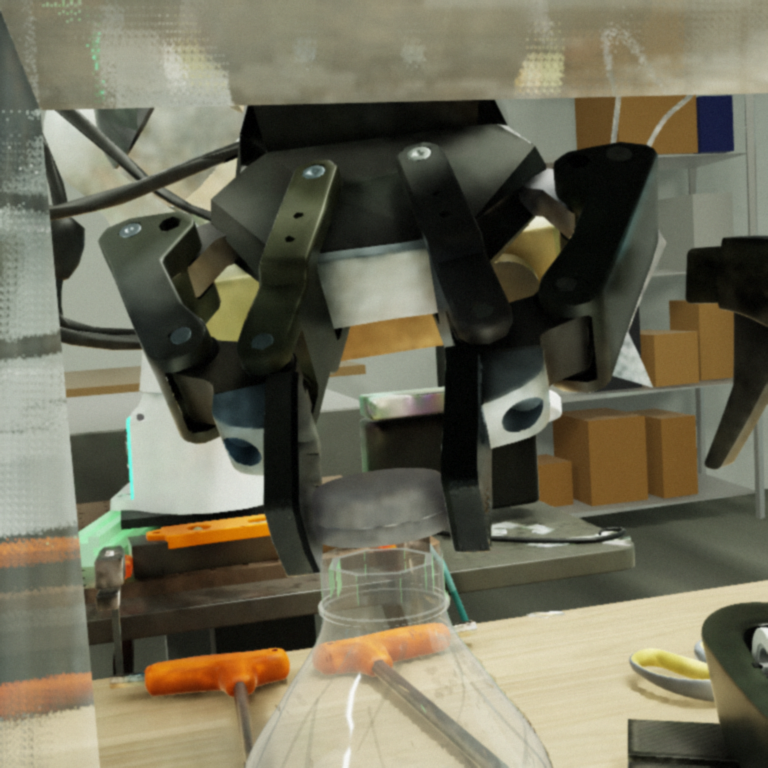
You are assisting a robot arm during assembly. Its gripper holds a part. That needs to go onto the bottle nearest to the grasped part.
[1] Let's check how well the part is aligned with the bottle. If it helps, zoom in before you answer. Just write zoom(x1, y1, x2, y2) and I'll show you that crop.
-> zoom(250, 440, 450, 640)
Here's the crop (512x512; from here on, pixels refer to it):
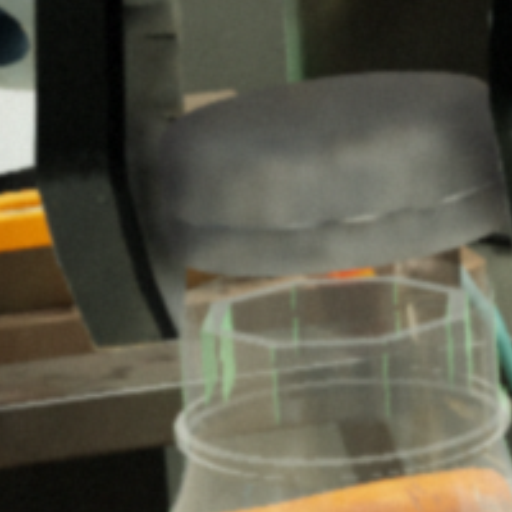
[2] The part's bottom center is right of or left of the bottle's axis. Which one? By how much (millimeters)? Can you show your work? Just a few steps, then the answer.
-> Bottom at (344, 229), bottle at (336, 310)
Gap along the axis ≈ 6.7 mm
Pushed straight on, it lands at (349, 316)
Its miss has a component of 13.3 px right
Scale that way ≈ 13.26 px/mm
Offset = 13.3 / 13.26 = 1.0 mm
Answer: Right, 1.0 mm
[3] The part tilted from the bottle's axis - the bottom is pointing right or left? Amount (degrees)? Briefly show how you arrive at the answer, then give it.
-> Bottom at (344, 229)
10 mm back along its center line: (327, 98)
If it were straight, that would be at (335, 97)
The difference has a component of 8.9 px left
At about 13.43 px/mm, that's 8.9 / 13.43 = 0.7 mm
Its top leans asin(0.7 / 10) = 4° that way, so its bottom points right
Answer: Right, 4°
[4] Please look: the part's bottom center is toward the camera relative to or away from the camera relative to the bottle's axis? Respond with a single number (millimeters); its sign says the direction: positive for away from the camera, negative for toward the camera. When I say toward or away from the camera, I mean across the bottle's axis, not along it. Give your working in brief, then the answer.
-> Bottom at (344, 229), bottle at (336, 310)
Gap along the axis ≈ 6.7 mm
Pushed straight on, it lands at (349, 316)
Its miss has a component of 7.5 px toward the camera
Scale that way ≈ 3.35 px/mm
Offset = 7.5 / 3.35 = 2.2 mm
Answer: -2.2
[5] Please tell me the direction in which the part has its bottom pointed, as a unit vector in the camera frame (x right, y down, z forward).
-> [0.13, 0.99, 0.10]
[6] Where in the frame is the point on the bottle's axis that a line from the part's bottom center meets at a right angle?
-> (330, 223)
